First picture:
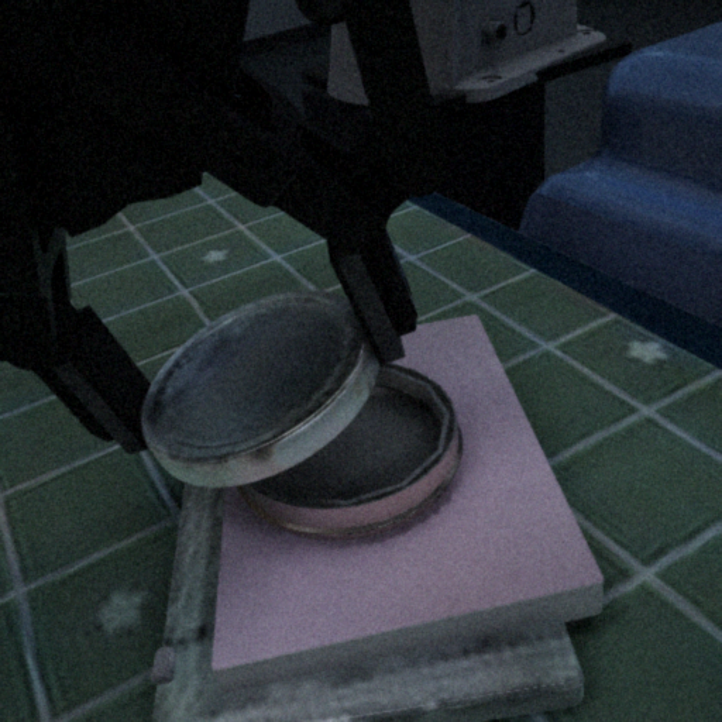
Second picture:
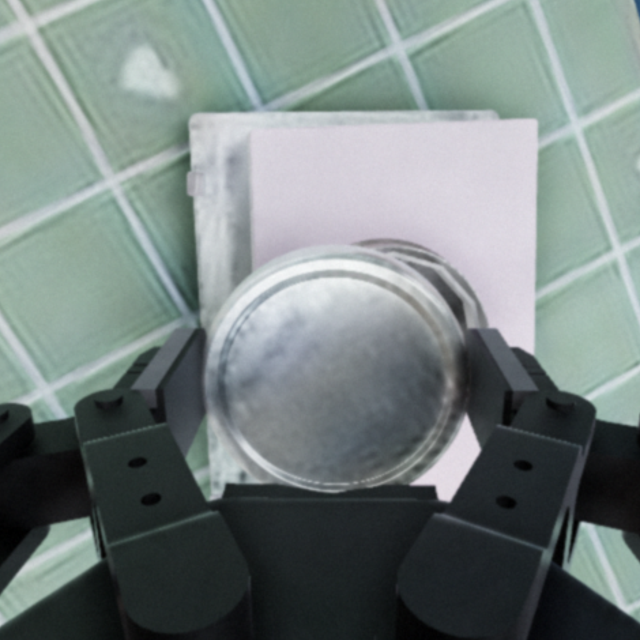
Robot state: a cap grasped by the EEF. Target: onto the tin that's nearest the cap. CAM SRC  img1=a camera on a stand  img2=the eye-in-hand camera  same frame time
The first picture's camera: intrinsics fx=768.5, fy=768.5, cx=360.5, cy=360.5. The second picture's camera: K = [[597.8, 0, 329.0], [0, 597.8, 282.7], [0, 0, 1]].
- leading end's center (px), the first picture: (265, 390)
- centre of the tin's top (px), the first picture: (343, 426)
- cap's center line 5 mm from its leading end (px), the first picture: (257, 377)
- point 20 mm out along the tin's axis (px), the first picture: (332, 369)
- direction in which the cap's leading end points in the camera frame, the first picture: [0.35, 0.72, 0.59]
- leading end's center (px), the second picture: (335, 371)
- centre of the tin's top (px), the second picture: (388, 355)
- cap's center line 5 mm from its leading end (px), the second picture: (335, 379)
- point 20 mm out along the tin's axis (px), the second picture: (412, 377)
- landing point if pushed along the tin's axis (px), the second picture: (323, 355)
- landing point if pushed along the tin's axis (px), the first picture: (276, 433)

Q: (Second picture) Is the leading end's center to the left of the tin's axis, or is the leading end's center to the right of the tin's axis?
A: left

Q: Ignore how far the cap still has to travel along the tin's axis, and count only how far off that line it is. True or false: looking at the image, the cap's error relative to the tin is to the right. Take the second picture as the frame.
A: False

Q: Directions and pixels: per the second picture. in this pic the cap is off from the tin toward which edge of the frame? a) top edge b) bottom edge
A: a

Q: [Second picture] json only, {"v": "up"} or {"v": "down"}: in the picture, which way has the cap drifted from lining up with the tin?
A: {"v": "up"}

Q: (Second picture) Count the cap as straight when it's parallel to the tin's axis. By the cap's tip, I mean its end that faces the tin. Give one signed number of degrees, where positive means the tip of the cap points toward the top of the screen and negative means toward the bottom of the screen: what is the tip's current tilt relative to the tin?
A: 3

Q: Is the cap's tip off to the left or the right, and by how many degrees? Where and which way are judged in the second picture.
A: The right, 13°
